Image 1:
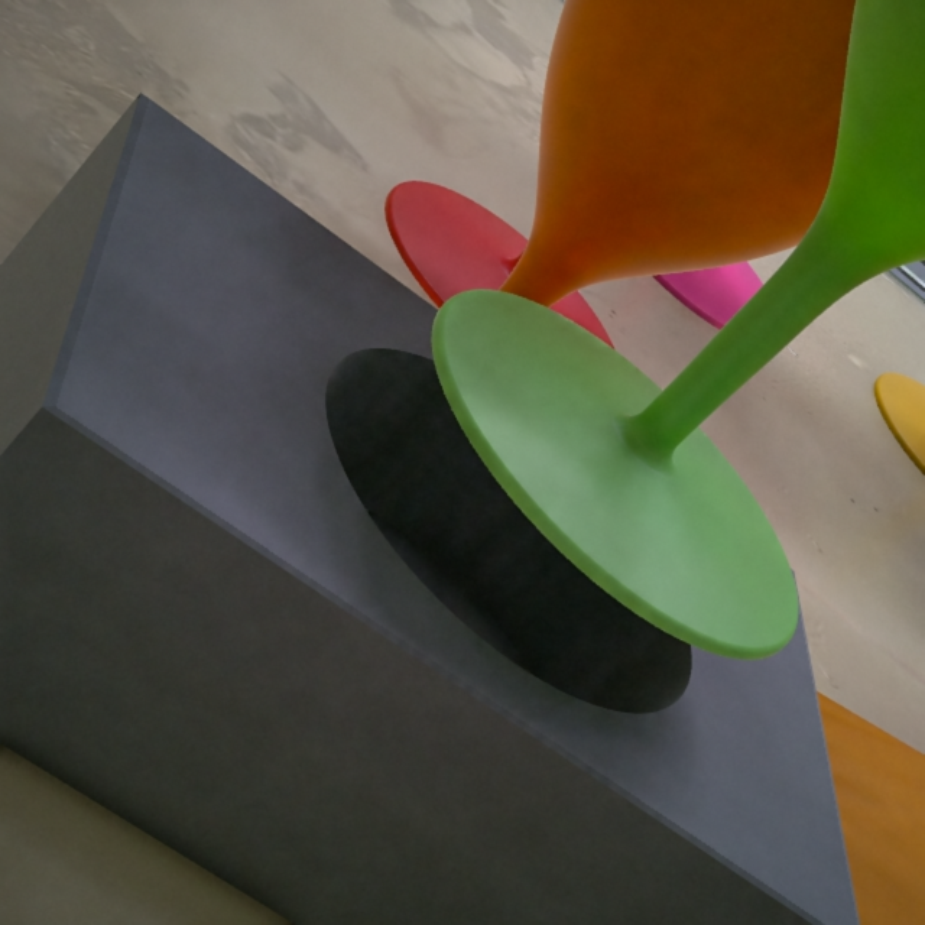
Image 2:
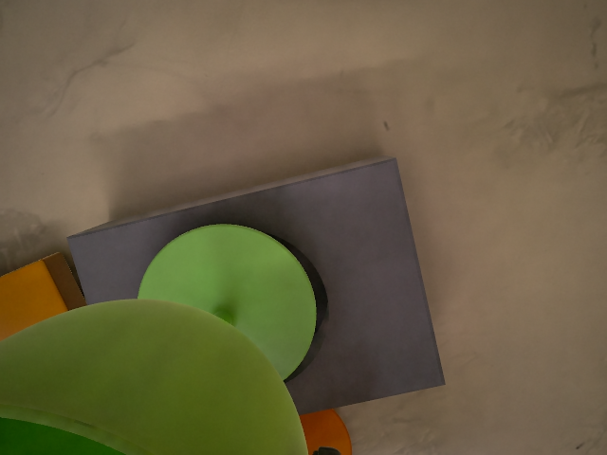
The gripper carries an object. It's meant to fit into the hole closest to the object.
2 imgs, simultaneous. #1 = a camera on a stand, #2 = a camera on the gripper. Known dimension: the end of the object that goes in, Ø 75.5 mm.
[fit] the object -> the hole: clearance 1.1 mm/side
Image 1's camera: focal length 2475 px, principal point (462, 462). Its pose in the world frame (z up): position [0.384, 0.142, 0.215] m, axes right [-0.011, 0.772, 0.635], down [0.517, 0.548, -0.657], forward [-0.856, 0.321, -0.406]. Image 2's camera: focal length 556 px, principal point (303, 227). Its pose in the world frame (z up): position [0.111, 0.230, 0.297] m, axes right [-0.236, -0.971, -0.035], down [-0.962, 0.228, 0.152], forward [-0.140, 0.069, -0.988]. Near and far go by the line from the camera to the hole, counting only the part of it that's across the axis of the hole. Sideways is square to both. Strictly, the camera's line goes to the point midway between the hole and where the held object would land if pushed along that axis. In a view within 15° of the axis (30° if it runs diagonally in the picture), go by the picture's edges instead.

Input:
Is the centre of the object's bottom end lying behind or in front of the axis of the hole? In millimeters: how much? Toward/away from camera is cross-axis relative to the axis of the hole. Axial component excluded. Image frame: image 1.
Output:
In front, 5.9 mm
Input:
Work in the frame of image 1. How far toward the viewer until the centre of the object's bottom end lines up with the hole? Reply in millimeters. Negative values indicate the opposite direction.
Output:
-5.9
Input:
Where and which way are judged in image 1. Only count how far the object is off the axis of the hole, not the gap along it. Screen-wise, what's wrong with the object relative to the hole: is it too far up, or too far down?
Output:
It's too far down on the screen.
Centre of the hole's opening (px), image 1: (514, 524)
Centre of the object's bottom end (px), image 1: (615, 473)
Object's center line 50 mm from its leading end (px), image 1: (837, 253)
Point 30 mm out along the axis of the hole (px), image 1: (636, 401)
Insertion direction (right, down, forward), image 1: [-0.64, 0.66, 0.41]
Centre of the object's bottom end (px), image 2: (226, 312)
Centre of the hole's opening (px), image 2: (244, 312)
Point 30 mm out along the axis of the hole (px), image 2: (234, 335)
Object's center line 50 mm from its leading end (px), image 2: (200, 357)
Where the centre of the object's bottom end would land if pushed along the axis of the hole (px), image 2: (234, 298)
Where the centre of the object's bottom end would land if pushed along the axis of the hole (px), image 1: (528, 559)
